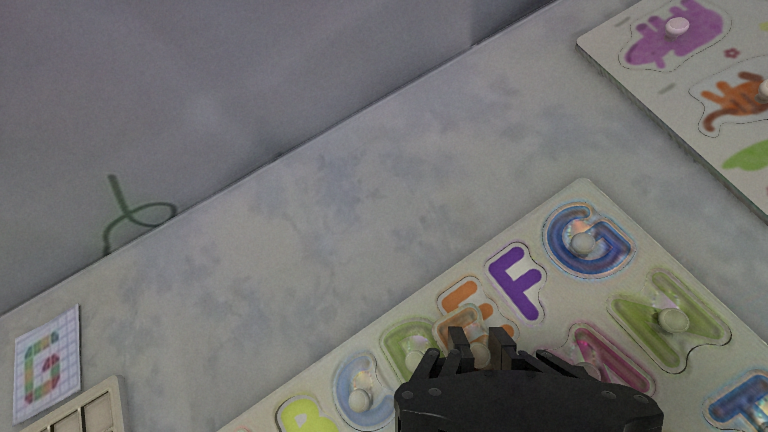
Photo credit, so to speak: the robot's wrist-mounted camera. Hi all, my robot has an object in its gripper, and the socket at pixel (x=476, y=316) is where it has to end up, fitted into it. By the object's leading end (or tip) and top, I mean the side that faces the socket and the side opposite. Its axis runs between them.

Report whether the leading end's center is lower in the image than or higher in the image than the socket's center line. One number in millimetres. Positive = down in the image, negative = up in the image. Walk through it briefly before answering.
Leading end at (473, 349), socket at (476, 316)
Gap along the axis ≈ 15.3 mm
Pushed straight in, it lands at (474, 349)
Its miss has a component of 32.8 px down in the image
Scale that way ≈ 1.79 px/mm
Offset = 32.8 / 1.79 = 18.3 mm
Answer: 18.3
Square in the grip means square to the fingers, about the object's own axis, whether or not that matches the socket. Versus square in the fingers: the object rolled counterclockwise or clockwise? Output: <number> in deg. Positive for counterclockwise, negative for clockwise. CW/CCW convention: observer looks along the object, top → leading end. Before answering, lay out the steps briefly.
Across its leading end, its midline runs from (449, 312) to (500, 390)
Square in the fingers, that would run from (470, 306) to (477, 397)
So it's rolled about 31° counterclockwise
Answer: 31
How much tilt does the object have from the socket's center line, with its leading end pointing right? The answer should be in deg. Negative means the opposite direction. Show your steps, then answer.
Leading end at (473, 349)
10 mm back along its center line: (478, 348)
If it were straight, that would be at (472, 350)
The difference has a component of 5.3 px right
At about 1.99 px/mm, that's 5.3 / 1.99 = 2.7 mm
Its top leans asin(2.7 / 10) = 16° that way, so its leading end points left
Answer: -16
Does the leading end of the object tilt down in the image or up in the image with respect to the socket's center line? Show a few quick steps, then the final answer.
Leading end at (473, 349)
10 mm back along its center line: (478, 348)
If it were straight, that would be at (472, 350)
The difference has a component of 1.6 px up in the image
At about 2.08 px/mm, that's 1.6 / 2.08 = 0.8 mm
Its top leans asin(0.8 / 10) = 5° that way, so its leading end points down in the image
Answer: down
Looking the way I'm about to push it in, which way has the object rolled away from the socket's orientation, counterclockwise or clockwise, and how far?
Clockwise, 4°.
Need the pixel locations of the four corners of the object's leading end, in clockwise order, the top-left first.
(426, 326), (471, 298), (523, 374), (476, 407)
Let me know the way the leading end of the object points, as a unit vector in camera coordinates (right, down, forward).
[0.01, 0.42, 0.91]
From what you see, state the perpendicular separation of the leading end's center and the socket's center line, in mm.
18.4 mm
